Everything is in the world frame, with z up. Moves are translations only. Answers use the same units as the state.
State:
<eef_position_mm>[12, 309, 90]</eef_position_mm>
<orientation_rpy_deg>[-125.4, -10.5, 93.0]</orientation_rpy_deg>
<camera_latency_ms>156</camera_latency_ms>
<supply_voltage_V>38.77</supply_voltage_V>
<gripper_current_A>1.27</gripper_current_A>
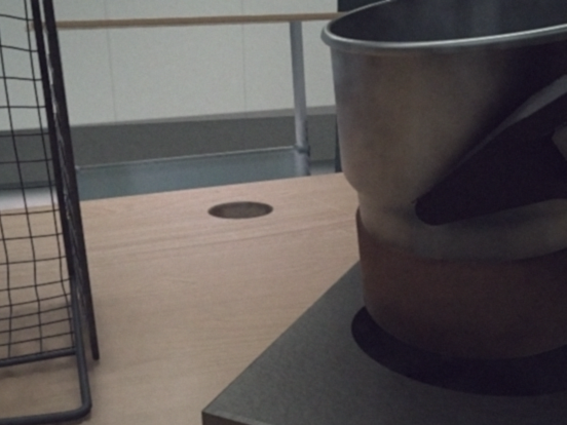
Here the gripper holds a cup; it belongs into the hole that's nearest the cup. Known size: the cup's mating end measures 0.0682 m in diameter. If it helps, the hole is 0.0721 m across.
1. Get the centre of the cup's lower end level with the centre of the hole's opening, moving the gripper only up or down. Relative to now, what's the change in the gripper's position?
[0, 0, -10]
